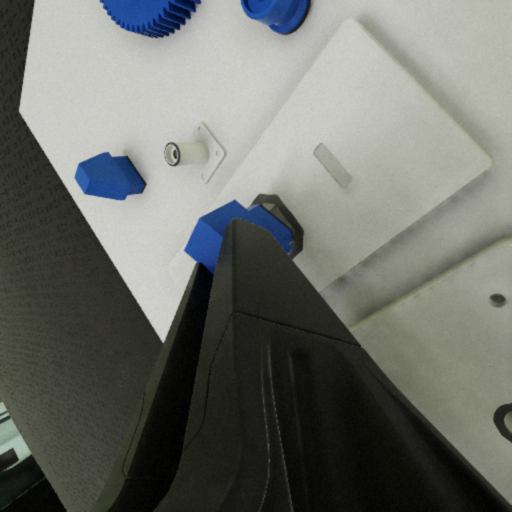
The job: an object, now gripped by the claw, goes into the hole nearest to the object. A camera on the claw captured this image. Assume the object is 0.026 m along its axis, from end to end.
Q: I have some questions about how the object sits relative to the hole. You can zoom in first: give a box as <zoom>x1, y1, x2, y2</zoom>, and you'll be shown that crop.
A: <zoom>220, 180, 330, 290</zoom>
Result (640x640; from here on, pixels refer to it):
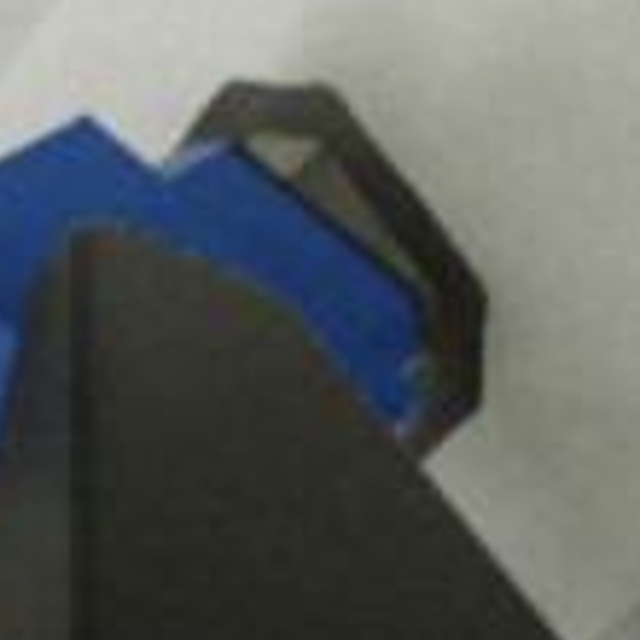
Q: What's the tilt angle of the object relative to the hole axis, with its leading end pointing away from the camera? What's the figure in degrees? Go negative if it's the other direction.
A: +4
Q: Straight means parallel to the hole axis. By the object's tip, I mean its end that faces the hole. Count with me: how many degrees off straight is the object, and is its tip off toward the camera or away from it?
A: 4 degrees, away from the camera.
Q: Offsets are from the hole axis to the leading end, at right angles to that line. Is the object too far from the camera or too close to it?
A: Too close to the camera, by 3 mm.
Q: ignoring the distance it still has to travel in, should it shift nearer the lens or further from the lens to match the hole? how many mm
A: further from the lens, 3 mm
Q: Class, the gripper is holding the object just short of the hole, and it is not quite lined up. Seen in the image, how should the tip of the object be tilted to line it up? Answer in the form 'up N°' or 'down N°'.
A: down 10°
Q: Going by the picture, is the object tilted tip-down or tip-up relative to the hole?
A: tip-up
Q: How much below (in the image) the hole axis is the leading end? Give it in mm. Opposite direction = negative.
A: -1
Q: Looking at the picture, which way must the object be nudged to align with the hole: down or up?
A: Down
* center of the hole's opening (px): (324, 272)
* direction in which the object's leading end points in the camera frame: [0.48, -0.40, 0.78]
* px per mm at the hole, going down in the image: 17.6
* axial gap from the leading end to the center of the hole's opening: 7 mm
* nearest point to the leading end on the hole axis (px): (247, 298)
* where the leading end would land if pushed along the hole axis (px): (368, 243)
